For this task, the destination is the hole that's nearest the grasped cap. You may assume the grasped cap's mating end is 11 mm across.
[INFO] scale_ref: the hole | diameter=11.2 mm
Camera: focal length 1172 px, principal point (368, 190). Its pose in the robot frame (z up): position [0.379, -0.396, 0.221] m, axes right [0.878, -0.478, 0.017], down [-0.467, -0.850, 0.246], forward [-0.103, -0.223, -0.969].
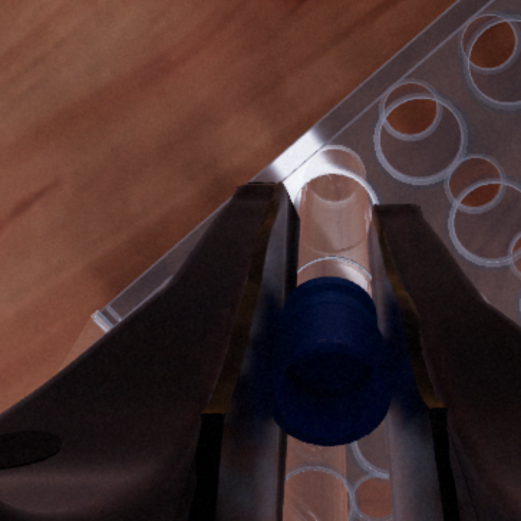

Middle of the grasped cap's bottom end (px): (329, 311)
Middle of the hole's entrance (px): (332, 302)
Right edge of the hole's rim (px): (377, 304)
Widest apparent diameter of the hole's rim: 90 px
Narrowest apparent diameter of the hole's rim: 85 px
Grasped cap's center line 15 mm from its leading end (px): (328, 387)
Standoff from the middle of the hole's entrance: 12 mm
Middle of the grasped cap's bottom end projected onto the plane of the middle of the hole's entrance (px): (330, 279)

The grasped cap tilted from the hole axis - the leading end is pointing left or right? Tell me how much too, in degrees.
Left, 1°

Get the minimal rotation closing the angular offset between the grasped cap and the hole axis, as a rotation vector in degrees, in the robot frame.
[-11, 5, 0]

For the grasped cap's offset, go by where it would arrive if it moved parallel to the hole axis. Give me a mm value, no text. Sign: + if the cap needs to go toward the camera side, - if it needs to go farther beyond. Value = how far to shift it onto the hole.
-3

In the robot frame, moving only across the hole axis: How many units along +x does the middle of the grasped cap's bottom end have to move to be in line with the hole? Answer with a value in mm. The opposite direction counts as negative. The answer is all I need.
-1

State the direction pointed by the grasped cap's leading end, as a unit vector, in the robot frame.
[0.08, 0.18, -0.98]

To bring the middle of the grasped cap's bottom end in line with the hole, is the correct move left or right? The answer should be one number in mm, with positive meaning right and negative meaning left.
0

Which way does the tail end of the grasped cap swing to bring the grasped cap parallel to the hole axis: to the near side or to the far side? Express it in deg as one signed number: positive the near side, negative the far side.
12

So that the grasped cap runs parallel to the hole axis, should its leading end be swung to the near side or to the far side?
Far side
